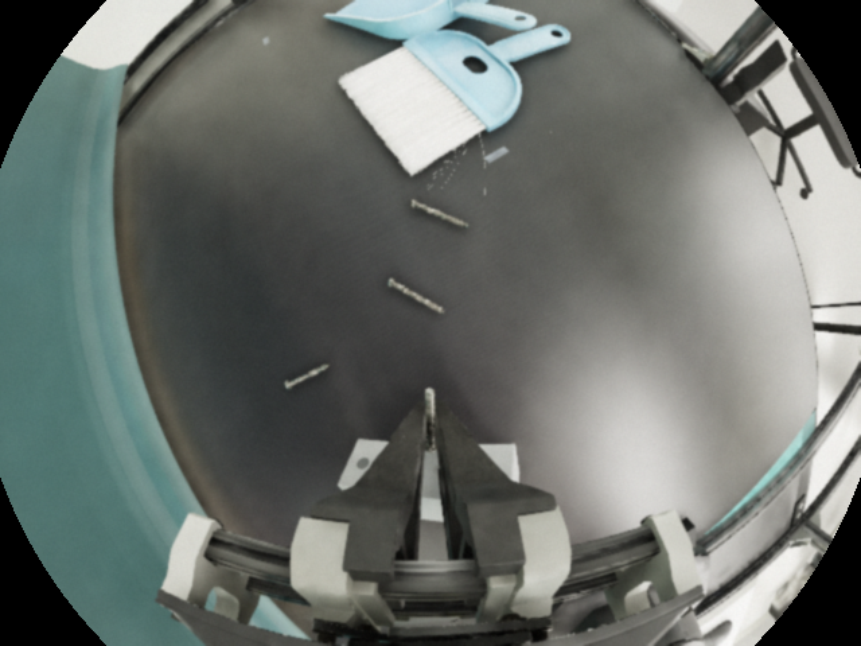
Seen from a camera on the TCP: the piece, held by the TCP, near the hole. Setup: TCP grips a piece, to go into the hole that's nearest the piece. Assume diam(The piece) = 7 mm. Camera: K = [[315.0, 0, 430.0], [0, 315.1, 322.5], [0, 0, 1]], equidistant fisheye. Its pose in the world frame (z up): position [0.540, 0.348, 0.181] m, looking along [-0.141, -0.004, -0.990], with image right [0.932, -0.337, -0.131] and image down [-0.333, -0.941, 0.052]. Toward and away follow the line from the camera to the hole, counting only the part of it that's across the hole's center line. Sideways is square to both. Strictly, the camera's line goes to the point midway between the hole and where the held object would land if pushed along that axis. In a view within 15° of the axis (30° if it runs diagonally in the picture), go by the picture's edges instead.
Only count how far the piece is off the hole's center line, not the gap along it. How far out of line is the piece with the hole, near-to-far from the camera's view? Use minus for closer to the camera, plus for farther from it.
+4.4 mm

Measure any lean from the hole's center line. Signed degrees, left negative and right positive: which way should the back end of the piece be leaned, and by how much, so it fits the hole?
-14°

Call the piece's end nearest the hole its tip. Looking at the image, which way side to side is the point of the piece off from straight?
Left

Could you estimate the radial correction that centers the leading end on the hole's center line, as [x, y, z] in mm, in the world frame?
[0.4, -2.2, 3.8]

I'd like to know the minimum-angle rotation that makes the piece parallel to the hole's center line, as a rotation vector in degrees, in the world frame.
[-2, -7, 13]

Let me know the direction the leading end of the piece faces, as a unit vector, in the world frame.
[-0.35, -0.79, -0.50]

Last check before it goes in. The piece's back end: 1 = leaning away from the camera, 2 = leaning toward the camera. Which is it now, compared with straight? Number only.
2

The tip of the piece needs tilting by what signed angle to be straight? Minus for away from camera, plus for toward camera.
+7°

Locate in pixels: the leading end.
(431, 448)

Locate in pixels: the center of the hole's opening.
(440, 470)

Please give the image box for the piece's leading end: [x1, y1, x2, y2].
[424, 443, 437, 454]

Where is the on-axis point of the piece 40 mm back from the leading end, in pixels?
(429, 395)

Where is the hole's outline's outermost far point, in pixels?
(437, 465)

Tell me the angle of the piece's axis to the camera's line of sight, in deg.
34°

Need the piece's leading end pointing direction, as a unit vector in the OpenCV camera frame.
[0.01, 0.84, 0.55]

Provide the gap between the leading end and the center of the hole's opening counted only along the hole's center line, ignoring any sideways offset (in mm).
15.3 mm

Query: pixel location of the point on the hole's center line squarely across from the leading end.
(432, 455)

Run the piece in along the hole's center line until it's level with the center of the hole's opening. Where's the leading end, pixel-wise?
(438, 464)
